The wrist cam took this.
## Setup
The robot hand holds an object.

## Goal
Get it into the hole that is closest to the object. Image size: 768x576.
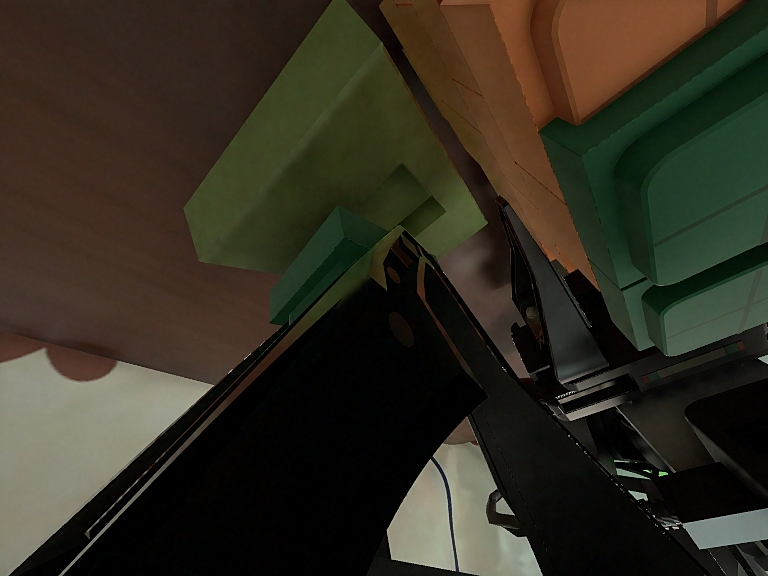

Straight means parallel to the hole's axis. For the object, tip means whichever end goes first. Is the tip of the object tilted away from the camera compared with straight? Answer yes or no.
yes
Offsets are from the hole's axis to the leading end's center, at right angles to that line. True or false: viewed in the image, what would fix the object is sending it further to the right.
True
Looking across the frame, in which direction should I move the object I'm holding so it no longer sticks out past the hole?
To the right.
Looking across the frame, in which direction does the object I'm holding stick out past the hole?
To the left.
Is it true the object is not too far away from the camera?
Yes
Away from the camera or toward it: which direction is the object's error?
Toward the camera.
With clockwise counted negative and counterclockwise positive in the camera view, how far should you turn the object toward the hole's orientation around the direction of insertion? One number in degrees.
-10.7°
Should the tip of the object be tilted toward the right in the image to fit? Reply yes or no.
no
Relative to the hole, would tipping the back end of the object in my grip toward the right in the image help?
Yes
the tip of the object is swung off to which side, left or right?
right
